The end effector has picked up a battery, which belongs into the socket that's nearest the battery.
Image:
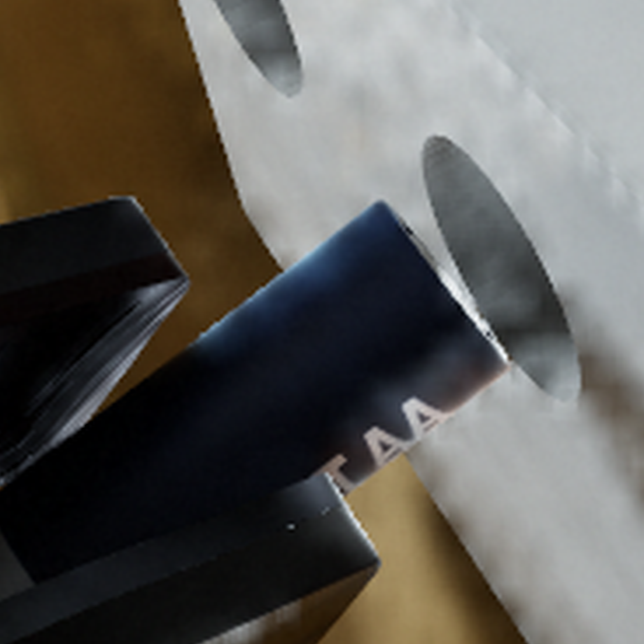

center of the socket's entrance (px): (499,269)
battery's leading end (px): (450,279)
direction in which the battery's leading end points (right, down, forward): [0.79, -0.61, 0.00]
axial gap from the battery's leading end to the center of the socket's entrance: 3.8 mm
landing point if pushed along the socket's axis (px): (500,253)
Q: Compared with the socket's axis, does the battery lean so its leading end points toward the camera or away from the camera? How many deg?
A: toward, 16°
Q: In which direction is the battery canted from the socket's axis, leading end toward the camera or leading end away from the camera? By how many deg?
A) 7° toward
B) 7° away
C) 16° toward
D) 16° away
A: C
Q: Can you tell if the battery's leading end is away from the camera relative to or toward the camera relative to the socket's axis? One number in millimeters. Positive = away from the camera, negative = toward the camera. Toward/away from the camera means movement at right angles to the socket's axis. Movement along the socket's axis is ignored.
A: -2.1
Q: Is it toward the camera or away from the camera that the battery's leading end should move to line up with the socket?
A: away
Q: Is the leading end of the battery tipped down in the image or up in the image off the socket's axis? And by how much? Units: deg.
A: up, 9°
